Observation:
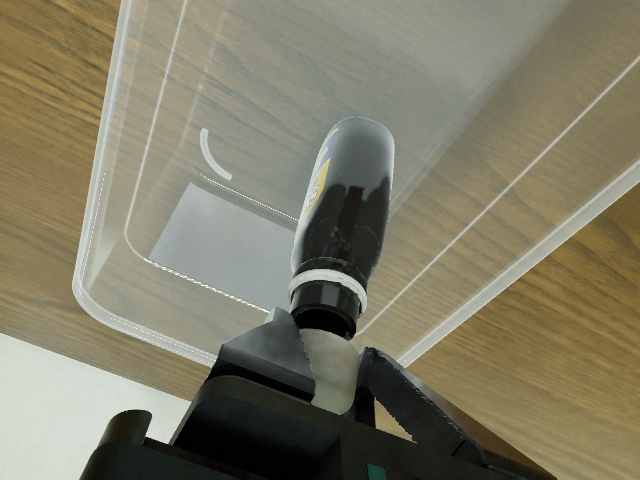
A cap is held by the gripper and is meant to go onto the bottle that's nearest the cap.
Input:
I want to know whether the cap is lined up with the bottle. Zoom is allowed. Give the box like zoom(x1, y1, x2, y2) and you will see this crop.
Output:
zoom(220, 260, 370, 410)
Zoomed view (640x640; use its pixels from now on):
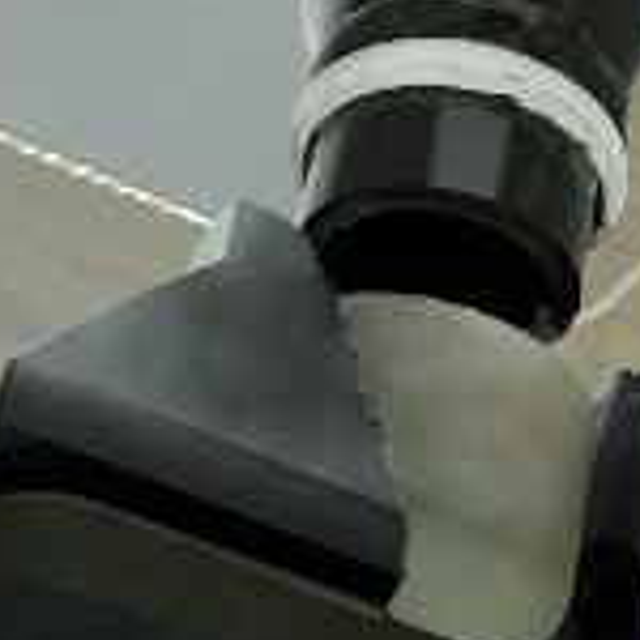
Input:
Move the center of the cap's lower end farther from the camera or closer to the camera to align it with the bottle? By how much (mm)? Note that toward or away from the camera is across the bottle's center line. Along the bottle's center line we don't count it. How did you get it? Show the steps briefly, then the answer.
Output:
Leading end at (413, 404), bottle at (434, 285)
Gap along the axis ≈ 9.6 mm
Pushed straight on, it lands at (431, 306)
Its miss has a component of 21.1 px farther from the camera
Scale that way ≈ 7.19 px/mm
Offset = 21.1 / 7.19 = 2.9 mm
=> 2.9 mm closer
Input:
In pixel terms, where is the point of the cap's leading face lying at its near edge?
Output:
(433, 295)
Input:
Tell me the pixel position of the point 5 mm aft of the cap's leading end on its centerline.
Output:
(402, 458)
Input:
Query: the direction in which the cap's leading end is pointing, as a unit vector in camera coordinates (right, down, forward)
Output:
[0.16, -0.68, 0.72]
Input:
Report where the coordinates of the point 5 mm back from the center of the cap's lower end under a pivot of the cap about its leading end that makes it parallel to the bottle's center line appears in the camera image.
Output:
(403, 458)
